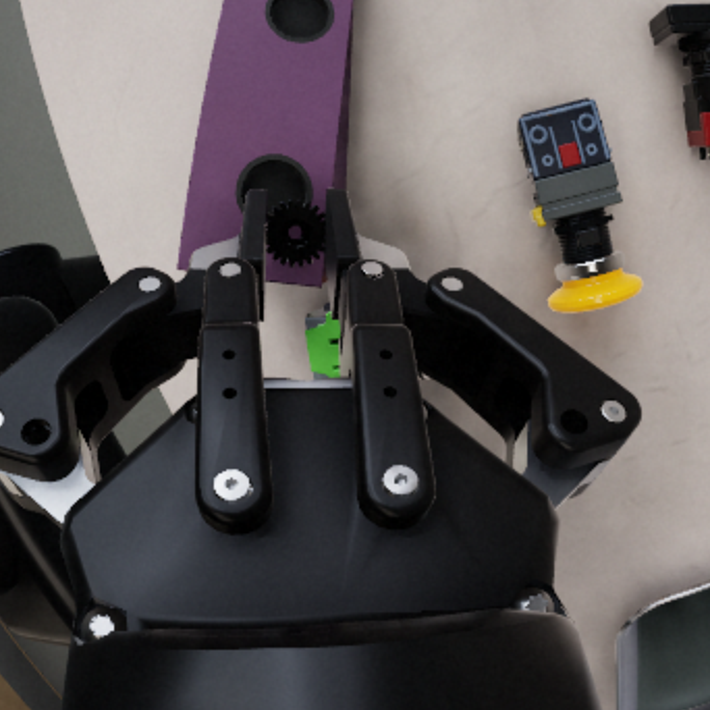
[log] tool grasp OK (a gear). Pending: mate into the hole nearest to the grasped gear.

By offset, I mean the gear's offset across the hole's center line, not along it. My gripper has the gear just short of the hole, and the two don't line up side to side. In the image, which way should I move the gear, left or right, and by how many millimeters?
Left, 6 mm
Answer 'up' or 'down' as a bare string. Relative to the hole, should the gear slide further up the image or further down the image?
up
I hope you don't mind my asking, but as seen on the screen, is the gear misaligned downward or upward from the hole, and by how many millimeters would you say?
Downward, 16 mm
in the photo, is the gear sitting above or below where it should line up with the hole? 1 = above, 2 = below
2
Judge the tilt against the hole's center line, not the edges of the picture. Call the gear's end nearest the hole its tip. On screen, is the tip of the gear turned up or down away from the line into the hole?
up
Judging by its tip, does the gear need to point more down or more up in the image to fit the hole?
down
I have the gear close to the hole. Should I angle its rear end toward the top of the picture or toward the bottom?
Top
